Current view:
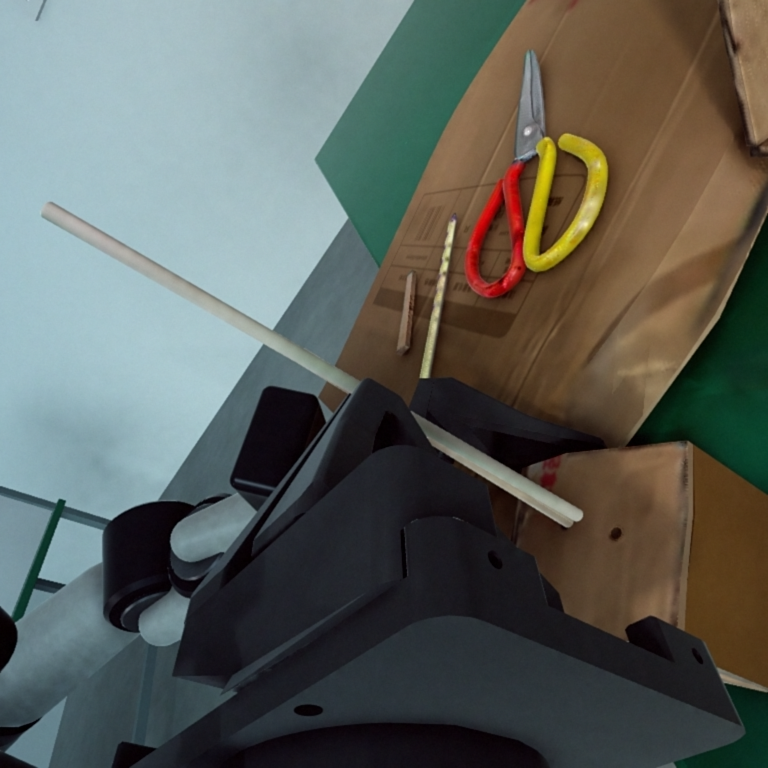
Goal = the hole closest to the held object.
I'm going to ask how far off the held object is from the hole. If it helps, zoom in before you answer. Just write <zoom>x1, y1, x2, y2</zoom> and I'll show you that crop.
<zoom>520, 450, 650, 580</zoom>
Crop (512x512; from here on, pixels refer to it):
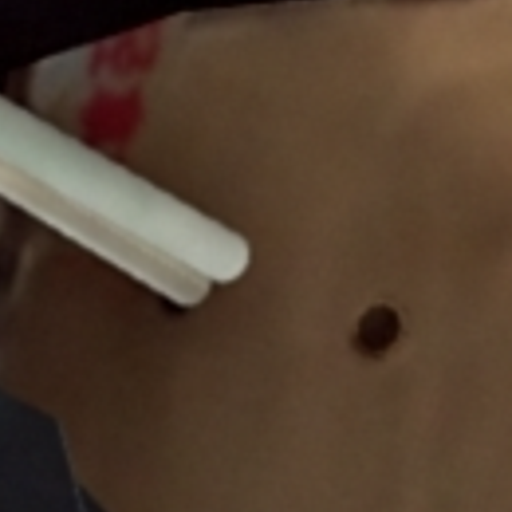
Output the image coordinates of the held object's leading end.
[232, 260]
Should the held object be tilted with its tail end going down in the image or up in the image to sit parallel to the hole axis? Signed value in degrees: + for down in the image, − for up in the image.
2
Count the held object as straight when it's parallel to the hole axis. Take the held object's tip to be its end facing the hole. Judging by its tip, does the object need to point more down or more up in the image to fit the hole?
up
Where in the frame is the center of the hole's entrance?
[379, 327]
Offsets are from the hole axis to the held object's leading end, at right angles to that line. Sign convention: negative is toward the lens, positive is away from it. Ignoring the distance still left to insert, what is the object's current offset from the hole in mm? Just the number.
9
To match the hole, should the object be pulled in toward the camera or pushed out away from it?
Pulled in
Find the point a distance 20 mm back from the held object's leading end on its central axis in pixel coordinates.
[91, 179]
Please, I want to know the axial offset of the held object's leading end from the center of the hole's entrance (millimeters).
11 mm
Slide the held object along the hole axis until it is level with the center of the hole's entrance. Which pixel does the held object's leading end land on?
[303, 296]
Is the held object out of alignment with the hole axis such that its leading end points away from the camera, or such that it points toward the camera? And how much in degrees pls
Toward, 3°
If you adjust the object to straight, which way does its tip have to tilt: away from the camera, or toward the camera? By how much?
Away from the camera, 3 degrees
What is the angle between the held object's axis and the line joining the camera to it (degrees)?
43°
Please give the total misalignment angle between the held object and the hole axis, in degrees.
4°
